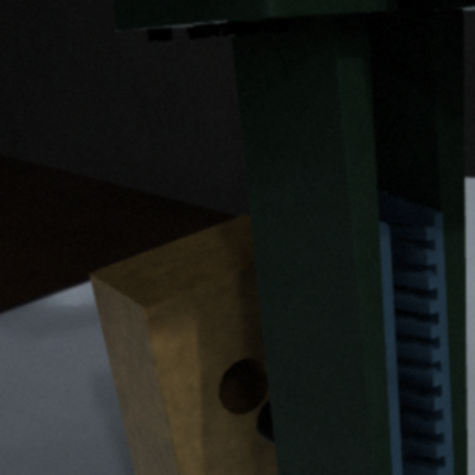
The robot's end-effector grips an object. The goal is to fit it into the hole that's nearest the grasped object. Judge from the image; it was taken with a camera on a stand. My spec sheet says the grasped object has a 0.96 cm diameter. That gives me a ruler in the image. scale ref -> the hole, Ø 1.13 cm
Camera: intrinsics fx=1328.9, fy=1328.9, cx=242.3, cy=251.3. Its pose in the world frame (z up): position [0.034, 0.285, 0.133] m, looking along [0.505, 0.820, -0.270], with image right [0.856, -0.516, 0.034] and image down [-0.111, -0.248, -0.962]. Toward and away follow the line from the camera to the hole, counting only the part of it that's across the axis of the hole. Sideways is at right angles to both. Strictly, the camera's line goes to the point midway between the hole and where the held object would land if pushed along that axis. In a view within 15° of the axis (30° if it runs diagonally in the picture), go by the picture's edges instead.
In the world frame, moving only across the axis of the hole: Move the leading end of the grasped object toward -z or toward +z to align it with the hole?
+z

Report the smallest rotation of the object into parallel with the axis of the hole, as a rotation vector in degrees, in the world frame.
[0, 0, -9]

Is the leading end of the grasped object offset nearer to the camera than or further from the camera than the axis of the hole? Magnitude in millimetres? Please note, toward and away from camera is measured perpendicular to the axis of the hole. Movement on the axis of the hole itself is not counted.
Further, 1.6 mm

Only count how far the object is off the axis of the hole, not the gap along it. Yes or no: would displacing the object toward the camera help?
Yes

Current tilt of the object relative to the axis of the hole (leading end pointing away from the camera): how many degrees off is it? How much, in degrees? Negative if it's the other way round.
-7

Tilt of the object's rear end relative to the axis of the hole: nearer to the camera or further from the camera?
Further

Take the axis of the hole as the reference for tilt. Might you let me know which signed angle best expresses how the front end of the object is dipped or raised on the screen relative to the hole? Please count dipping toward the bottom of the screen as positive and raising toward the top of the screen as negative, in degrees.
+5°
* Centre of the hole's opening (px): (244, 386)
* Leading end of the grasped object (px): (273, 418)
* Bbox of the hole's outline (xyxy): [219, 358, 269, 414]
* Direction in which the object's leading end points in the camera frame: [-0.64, -0.23, 0.73]

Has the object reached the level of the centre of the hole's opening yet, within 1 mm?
No
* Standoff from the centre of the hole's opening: 10.4 mm
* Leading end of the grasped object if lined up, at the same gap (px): (274, 405)
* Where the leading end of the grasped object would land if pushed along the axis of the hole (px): (244, 398)
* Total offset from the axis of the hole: 2.6 mm
